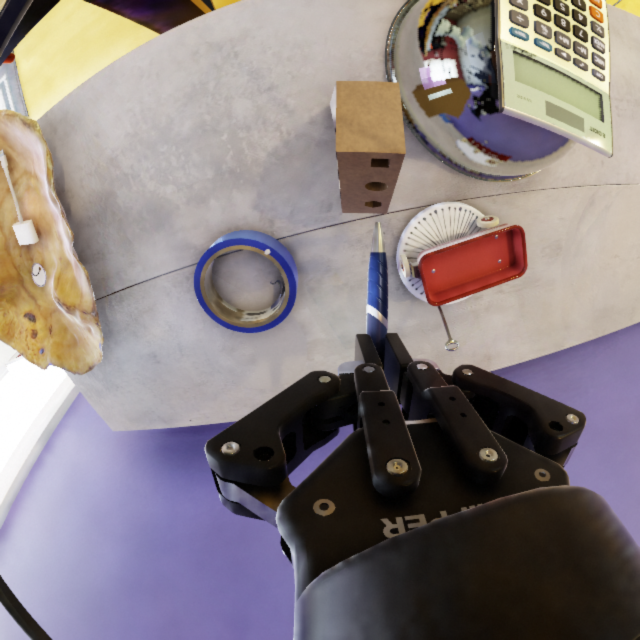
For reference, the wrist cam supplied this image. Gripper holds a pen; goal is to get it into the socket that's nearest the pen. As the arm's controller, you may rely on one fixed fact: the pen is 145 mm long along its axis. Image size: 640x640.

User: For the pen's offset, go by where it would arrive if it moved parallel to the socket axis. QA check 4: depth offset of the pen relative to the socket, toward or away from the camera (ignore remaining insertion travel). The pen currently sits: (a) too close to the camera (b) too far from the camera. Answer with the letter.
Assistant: a
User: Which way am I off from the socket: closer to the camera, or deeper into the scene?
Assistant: Closer to the camera.
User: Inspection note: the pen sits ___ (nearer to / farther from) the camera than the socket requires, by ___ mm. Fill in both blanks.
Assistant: Nearer to, 5.3 mm
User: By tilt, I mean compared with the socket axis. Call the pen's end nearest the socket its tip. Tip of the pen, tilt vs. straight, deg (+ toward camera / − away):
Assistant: 12°
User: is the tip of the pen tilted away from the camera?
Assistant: no
